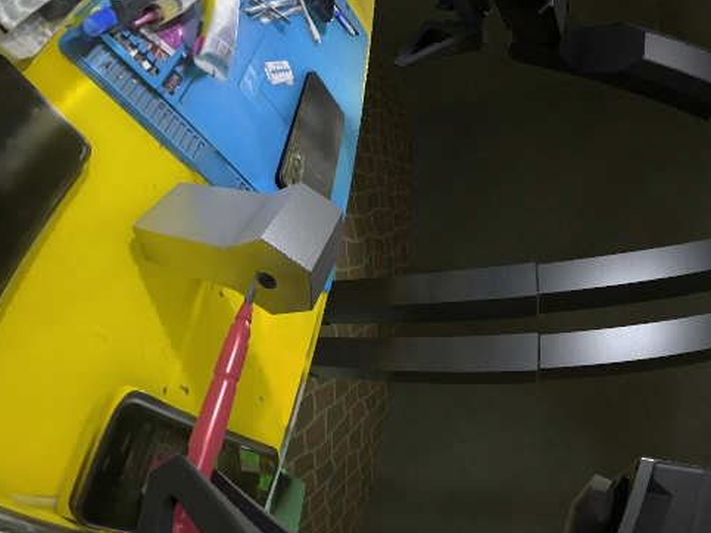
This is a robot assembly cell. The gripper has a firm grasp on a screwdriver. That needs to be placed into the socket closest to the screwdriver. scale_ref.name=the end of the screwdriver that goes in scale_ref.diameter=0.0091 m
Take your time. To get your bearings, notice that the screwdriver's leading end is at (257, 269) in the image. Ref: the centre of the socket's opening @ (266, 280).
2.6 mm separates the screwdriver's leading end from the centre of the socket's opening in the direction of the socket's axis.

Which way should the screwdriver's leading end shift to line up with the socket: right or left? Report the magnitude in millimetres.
6.1 mm right
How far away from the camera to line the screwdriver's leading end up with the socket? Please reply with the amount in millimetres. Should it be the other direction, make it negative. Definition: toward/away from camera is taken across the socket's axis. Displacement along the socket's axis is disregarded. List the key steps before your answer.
Leading end at (257, 269), socket at (266, 280)
Gap along the axis ≈ 2.6 mm
Pushed straight in, it lands at (260, 265)
Its miss has a component of 9.1 px toward the camera
Scale that way ≈ 1.32 px/mm
Offset = 9.1 / 1.32 = 6.9 mm
=> +6.9
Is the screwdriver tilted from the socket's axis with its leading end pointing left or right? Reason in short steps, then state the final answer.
Leading end at (257, 269)
50 mm back along its center line: (227, 371)
If it were straight, that would be at (196, 356)
The difference has a component of 33.6 px right
At about 2.68 px/mm, that's 33.6 / 2.68 = 12.5 mm
Its tail end leans asin(12.5 / 50) = 14° that way, so its leading end points left
=> left
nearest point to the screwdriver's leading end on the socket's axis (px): (264, 284)
